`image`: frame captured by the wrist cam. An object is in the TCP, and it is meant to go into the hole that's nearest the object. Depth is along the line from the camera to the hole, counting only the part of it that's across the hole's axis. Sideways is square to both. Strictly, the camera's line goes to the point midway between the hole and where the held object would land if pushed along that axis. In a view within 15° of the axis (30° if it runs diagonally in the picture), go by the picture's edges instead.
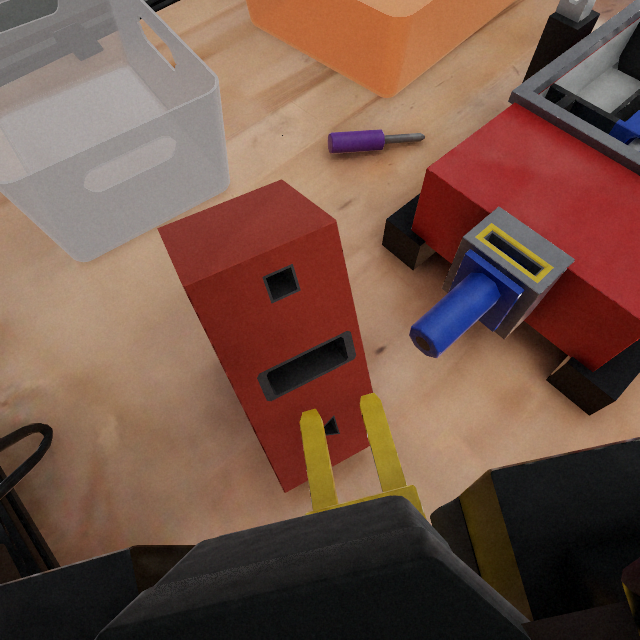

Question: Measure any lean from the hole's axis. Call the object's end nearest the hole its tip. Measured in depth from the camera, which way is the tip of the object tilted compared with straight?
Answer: Toward the camera

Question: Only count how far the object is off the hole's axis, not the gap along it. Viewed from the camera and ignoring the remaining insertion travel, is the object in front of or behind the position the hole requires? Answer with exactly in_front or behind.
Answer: in_front

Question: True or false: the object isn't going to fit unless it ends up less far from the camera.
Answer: False

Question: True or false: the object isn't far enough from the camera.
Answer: True

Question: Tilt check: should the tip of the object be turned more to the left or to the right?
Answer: left

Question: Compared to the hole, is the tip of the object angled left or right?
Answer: Right.

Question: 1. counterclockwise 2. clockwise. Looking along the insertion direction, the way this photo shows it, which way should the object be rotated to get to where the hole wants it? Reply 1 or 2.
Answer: 2
